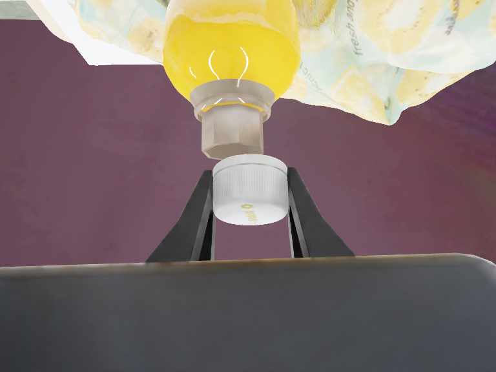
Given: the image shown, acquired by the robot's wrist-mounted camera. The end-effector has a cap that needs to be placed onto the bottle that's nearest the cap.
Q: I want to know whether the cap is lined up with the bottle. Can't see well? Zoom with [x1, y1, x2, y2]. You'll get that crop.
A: [170, 120, 310, 260]
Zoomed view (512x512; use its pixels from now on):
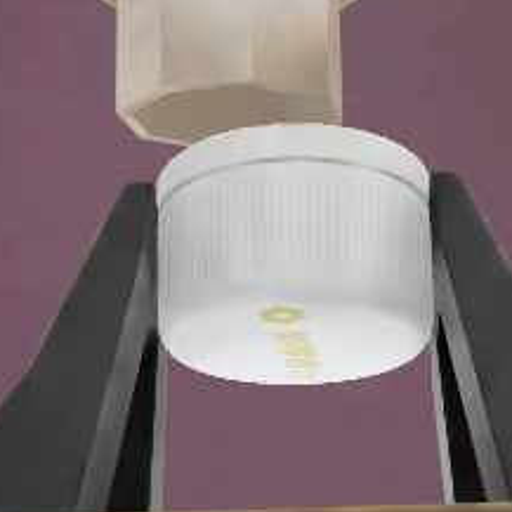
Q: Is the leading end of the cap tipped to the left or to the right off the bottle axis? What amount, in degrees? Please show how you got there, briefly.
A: Leading end at [293, 187]
10 mm back along its center line: [295, 267]
If it were straight, that would be at [295, 272]
The difference has a component of 1.0 px to the left
At about 8.9 px/mm, that's 1.0 / 8.9 = 0.1 mm
Its rear end leans asin(0.1 / 10) = 1° that way, so its leading end points to the right
Final answer: 1° right
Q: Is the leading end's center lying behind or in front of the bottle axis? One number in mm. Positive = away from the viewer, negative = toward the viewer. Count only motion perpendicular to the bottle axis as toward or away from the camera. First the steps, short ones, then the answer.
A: Leading end at [293, 187], bottle at [231, 118]
Gap along the axis ≈ 7.3 mm
Pushed straight on, it lands at [292, 126]
Its miss has a component of 8.8 px away from the viewer
Scale that way ≈ 2.64 px/mm
Offset = 8.8 / 2.64 = 3.3 mm
Final answer: 3.3
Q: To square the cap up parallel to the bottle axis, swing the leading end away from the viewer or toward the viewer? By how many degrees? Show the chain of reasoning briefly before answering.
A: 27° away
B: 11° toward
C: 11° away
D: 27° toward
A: Leading end at [293, 187]
10 mm back along its center line: [295, 267]
If it were straight, that would be at [295, 272]
The difference has a component of 3.4 px toward the viewer
At about 1.79 px/mm, that's 3.4 / 1.79 = 1.9 mm
Its rear end leans asin(1.9 / 10) = 11° that way, so its leading end points away from the viewer
Final answer: B
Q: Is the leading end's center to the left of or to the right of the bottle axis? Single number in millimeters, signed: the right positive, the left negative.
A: 7.0
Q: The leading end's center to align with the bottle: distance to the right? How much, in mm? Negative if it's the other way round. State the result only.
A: -7.0
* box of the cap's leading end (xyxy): [157, 122, 430, 241]
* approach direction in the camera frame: [-0.02, -0.98, 0.22]
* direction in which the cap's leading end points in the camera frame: [-0.01, -0.92, 0.40]
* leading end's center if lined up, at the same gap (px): [231, 180]
